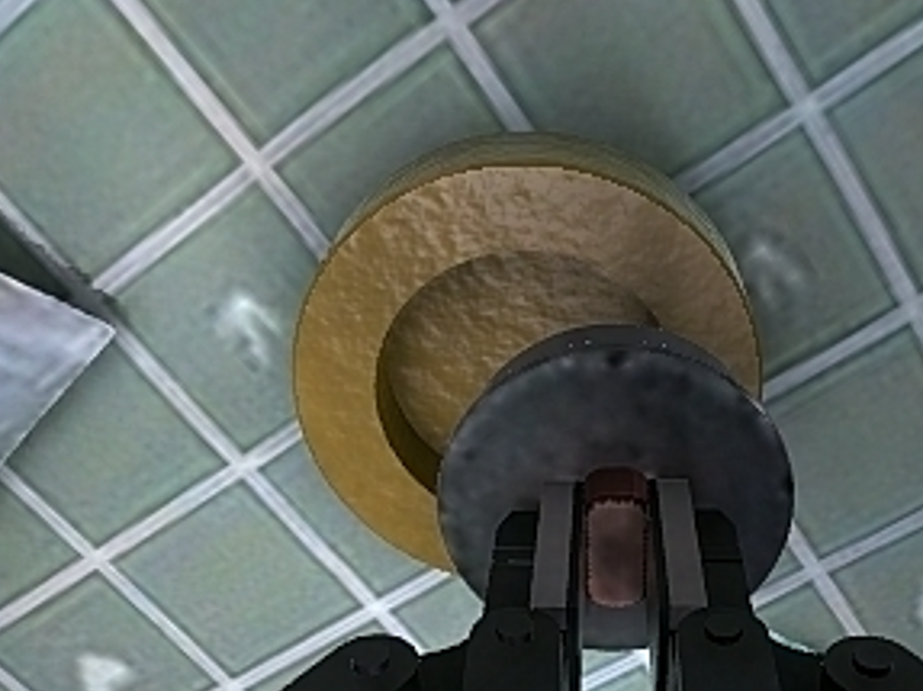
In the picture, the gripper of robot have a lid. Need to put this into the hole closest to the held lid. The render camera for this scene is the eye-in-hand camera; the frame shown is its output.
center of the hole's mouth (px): (526, 398)
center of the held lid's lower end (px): (612, 463)
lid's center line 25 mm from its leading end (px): (615, 538)
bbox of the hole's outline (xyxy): [375, 251, 679, 525]
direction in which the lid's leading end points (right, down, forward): [0.02, -0.54, 0.84]
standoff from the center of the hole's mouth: 27 mm
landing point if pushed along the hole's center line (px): (609, 396)
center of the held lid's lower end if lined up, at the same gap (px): (521, 465)
